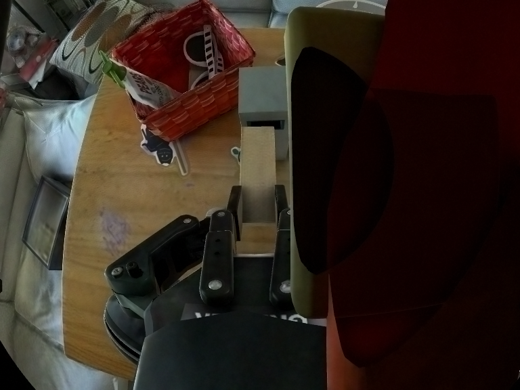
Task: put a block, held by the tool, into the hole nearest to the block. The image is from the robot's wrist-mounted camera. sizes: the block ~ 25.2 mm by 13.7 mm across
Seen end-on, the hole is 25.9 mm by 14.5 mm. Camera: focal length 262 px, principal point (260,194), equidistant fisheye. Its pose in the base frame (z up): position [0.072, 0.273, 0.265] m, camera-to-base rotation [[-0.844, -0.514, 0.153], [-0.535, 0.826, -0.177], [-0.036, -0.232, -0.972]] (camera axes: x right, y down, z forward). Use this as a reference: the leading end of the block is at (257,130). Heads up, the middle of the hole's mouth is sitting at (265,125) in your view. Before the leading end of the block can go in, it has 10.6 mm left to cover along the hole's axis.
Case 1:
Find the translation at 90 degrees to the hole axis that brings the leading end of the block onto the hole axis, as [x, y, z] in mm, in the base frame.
[-5.4, -3.6, -10.9]
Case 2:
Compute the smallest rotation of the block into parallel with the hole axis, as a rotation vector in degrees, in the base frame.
[-4, -2, 1]
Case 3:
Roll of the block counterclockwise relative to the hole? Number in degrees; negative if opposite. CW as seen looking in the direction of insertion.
-2
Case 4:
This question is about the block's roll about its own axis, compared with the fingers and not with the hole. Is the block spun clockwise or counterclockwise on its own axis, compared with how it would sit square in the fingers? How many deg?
1 deg clockwise
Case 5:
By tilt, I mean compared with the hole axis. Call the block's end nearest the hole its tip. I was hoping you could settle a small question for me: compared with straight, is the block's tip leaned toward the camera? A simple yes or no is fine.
No
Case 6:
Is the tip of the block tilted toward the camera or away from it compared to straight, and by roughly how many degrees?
Away from the camera, 4°
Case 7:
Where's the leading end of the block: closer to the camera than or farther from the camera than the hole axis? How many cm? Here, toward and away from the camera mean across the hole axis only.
1.08 cm closer
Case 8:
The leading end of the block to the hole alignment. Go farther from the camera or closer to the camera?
Farther
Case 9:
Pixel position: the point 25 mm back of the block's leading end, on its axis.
(257,159)
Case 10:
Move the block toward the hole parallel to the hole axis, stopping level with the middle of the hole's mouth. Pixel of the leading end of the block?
(257,119)
